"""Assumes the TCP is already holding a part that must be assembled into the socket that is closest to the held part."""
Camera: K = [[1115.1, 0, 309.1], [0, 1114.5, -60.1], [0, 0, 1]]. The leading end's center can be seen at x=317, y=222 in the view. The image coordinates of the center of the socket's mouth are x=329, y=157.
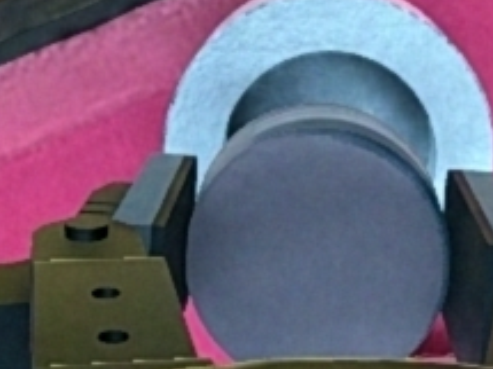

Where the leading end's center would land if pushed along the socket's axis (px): x=317, y=174
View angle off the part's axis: 17°
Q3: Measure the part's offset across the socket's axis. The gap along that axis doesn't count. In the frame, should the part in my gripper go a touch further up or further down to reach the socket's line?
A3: up
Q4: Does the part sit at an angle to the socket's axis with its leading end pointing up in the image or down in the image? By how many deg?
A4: 0°
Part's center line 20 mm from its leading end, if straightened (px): x=317, y=263
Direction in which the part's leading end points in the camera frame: [0.00, -0.05, 1.00]
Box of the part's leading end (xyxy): [195, 101, 439, 341]
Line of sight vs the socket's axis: 14°
